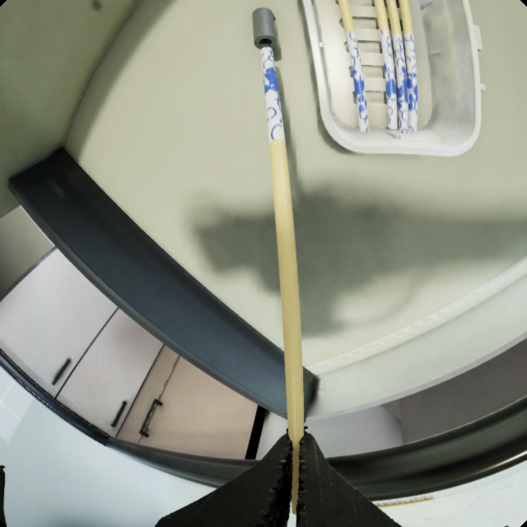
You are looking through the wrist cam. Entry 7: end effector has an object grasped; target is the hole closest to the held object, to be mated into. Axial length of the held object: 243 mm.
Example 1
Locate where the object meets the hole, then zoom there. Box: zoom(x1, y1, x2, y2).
zoom(200, 0, 300, 100)
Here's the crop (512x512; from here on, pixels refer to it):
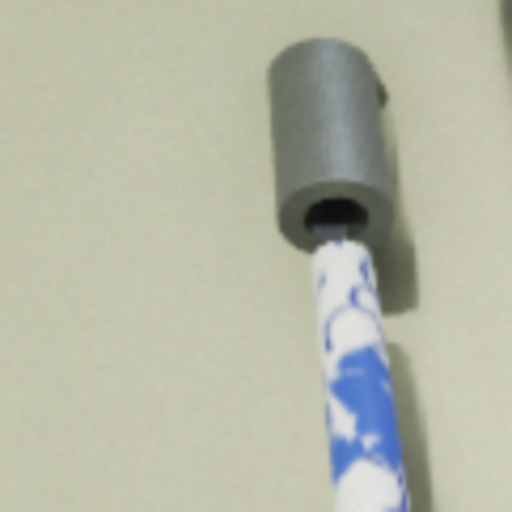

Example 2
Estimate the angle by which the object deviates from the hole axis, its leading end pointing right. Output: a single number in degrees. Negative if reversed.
-1

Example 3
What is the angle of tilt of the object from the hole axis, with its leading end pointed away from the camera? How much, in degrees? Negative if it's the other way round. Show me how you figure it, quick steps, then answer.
If it were straight, the object would be seen about 42° from end-on
It's seen about 33° from end-on
Its back end leans 42 - 33 = 9° towards the camera, so its leading end points away from the camera
Answer: 9

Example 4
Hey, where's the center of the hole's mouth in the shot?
[336, 219]

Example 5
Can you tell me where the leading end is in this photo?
[341, 260]

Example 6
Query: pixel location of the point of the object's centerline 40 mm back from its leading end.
[367, 467]

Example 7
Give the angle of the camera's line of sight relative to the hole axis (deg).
41°

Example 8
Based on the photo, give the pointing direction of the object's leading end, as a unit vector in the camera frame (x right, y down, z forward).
[-0.06, -0.99, 0.15]

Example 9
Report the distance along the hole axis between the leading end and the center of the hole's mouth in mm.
8.6 mm

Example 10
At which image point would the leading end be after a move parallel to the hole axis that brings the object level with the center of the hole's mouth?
[337, 217]

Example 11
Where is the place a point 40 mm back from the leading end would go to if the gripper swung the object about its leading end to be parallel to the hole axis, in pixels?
[364, 508]

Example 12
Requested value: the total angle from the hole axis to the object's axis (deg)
9°
